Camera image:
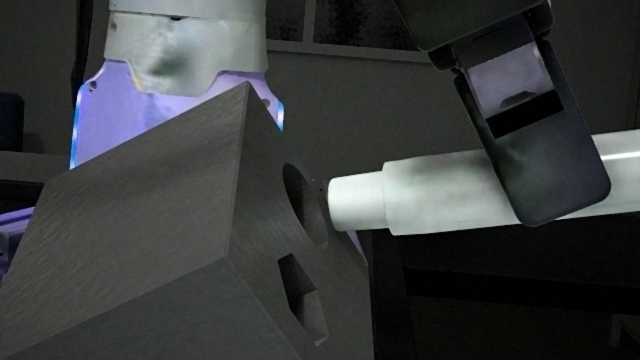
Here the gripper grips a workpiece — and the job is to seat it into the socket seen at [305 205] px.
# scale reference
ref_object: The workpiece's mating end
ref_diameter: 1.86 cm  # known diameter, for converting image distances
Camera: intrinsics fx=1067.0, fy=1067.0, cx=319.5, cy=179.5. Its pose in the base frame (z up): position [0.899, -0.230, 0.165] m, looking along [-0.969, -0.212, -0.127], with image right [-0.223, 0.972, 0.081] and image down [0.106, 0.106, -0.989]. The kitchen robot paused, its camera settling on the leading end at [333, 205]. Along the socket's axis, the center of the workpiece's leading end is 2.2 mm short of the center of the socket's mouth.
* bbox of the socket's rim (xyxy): [282, 162, 328, 248]
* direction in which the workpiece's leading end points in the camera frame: [-0.97, 0.12, 0.23]
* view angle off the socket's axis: 74 degrees
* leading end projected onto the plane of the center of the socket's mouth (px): [325, 208]
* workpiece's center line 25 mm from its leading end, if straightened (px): [425, 162]
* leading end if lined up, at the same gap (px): [314, 201]
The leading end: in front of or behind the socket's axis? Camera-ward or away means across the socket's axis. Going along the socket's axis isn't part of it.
behind
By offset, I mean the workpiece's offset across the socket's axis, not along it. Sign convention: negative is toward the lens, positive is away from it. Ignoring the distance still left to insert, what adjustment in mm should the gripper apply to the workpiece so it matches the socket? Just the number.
-15.1
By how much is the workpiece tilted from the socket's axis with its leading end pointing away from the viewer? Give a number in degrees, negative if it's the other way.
-1
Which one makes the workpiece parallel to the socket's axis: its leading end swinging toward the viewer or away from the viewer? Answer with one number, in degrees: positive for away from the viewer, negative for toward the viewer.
1
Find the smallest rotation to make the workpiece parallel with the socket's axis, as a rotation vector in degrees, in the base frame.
[18, 0, 0]
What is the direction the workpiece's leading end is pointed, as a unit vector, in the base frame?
[0.00, -0.97, -0.22]
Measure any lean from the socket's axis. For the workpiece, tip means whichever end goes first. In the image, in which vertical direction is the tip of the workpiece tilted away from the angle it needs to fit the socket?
Up
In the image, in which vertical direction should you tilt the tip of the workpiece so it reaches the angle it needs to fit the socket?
Down
